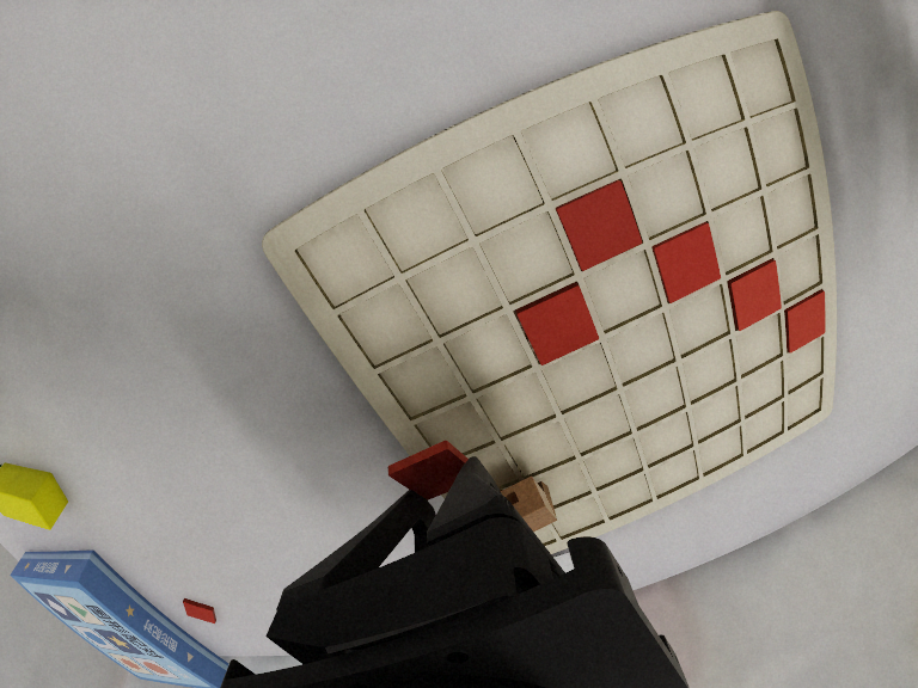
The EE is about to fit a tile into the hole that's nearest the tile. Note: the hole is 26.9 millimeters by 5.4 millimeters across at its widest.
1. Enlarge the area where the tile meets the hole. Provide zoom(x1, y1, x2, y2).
zoom(390, 400, 560, 570)
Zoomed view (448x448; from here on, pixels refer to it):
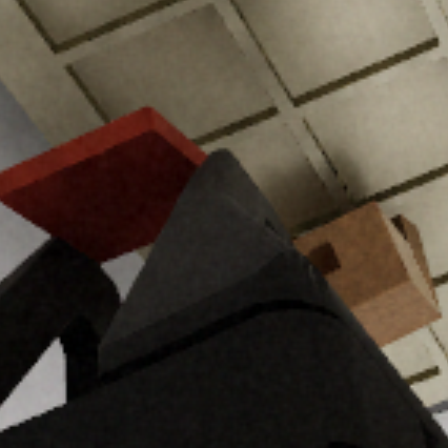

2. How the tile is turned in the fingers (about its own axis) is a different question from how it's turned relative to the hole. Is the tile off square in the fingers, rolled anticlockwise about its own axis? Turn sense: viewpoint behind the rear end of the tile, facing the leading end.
No

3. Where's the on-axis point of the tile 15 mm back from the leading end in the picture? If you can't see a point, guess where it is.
(113, 185)

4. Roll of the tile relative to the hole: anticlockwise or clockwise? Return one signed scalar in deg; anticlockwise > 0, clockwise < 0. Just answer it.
-7

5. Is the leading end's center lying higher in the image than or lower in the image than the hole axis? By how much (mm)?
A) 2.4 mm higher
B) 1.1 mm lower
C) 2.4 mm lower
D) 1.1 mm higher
A

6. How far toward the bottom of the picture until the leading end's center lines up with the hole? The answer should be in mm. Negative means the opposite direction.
2.4

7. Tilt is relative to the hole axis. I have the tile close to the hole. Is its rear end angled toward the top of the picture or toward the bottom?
Top

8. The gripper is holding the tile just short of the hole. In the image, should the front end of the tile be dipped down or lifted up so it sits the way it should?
up

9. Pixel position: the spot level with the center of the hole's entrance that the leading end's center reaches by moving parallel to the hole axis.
(234, 279)

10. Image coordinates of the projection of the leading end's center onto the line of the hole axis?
(198, 235)

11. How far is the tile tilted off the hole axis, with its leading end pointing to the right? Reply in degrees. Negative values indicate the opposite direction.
7

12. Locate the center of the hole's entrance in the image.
(263, 289)

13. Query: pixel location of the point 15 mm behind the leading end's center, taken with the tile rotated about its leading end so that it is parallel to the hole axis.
(124, 189)

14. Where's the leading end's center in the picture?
(167, 225)

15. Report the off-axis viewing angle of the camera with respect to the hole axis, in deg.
26

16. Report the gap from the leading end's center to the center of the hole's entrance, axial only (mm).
28.3
